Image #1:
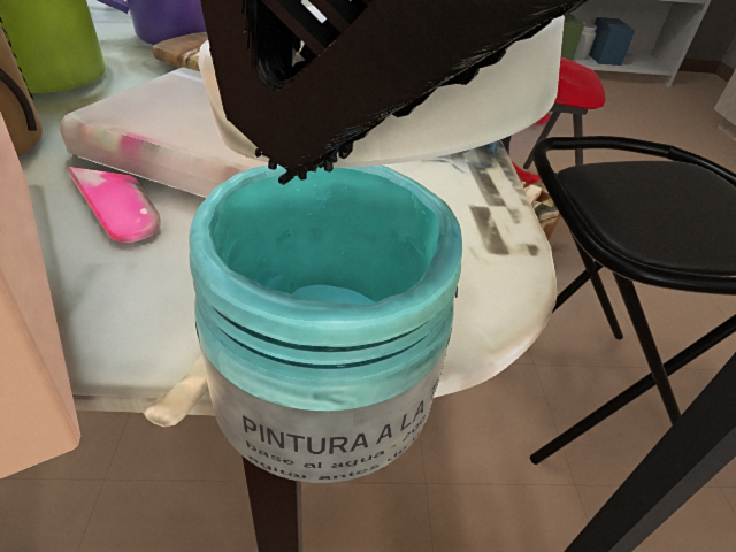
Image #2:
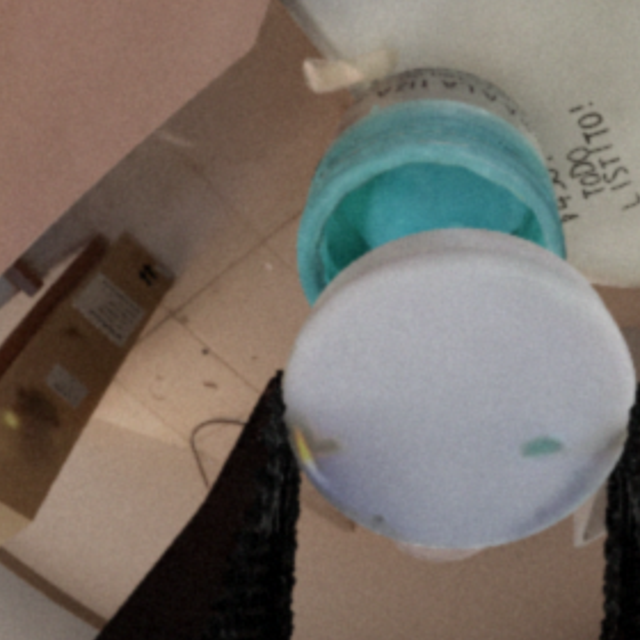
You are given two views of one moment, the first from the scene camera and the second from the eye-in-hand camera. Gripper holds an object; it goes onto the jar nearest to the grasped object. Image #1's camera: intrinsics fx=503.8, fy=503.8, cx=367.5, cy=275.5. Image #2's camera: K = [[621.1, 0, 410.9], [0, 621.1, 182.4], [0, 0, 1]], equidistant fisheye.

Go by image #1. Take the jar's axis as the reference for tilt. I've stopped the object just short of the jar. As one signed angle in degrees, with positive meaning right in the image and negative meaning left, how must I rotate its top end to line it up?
11°

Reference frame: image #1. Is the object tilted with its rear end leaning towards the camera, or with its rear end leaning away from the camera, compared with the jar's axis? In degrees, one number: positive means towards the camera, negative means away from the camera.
-7

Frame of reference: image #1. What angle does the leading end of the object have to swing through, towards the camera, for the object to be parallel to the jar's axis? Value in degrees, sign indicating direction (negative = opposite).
-7

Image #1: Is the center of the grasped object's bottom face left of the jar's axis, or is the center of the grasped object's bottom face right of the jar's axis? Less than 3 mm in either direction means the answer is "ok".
Right

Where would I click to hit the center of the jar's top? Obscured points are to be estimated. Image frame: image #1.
[330, 219]

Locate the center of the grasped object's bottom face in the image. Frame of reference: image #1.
[382, 102]

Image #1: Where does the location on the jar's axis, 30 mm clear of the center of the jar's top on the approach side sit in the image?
[334, 101]

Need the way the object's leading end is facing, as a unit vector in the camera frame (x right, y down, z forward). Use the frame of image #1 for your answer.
[0.11, 0.82, 0.56]

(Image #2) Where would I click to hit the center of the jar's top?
[430, 276]

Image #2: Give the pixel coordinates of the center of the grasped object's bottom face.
[458, 383]

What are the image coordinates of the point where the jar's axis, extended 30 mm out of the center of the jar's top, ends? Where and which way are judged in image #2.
[427, 355]

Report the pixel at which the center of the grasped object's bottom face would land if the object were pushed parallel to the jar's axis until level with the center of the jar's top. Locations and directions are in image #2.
[456, 302]

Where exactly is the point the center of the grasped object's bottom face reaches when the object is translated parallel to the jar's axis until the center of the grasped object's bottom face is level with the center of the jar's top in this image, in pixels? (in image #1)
[371, 219]
